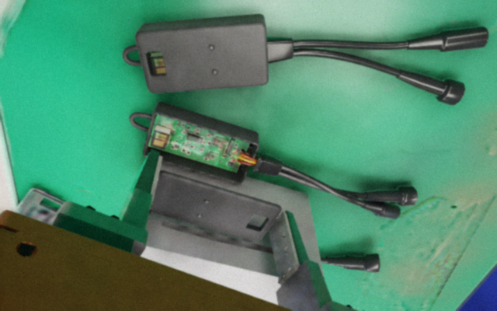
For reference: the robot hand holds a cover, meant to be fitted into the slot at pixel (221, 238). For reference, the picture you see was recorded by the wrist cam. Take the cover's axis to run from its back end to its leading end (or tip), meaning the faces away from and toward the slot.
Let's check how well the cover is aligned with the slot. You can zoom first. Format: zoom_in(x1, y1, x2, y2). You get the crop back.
zoom_in(50, 11, 350, 311)
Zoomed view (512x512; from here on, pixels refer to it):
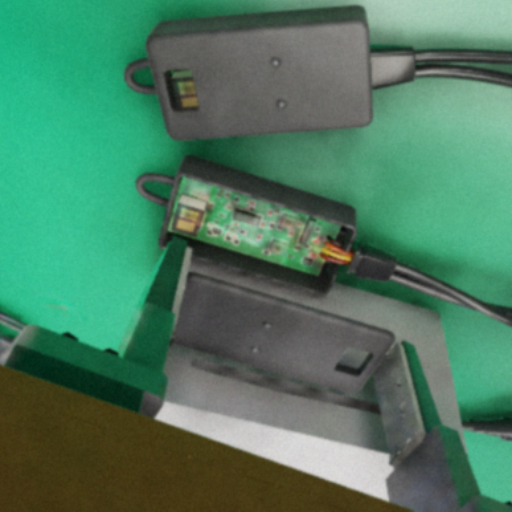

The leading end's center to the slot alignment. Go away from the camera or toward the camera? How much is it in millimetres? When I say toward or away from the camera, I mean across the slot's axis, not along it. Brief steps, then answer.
Leading end at (262, 368), slot at (292, 389)
Gap along the axis ≈ 2.6 mm
Pushed straight in, it lands at (259, 373)
Its miss has a component of 0.8 px away from the camera
Scale that way ≈ 2.21 px/mm
Offset = 0.8 / 2.21 = 0.4 mm
Answer: toward, 0.4 mm

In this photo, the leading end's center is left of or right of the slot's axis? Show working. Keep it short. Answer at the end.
Leading end at (262, 368), slot at (292, 389)
Gap along the axis ≈ 2.6 mm
Pushed straight in, it lands at (259, 373)
Its miss has a component of 36.2 px left
Scale that way ≈ 2.99 px/mm
Offset = 36.2 / 2.99 = 12.1 mm
Answer: left

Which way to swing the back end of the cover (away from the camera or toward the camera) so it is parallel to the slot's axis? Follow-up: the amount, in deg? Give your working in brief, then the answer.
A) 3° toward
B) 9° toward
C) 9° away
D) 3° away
Leading end at (262, 368)
30 mm back along its center line: (289, 314)
If it were straight, that would be at (290, 303)
The difference has a component of 9.7 px toward the camera
At about 2.12 px/mm, that's 9.7 / 2.12 = 4.6 mm
Its back end leans asin(4.6 / 30) = 9° that way, so its leading end points away from the camera
Answer: C

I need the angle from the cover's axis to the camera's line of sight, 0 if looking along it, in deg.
36°

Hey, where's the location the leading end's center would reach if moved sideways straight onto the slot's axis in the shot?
(294, 384)

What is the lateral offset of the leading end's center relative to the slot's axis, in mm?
12.1 mm
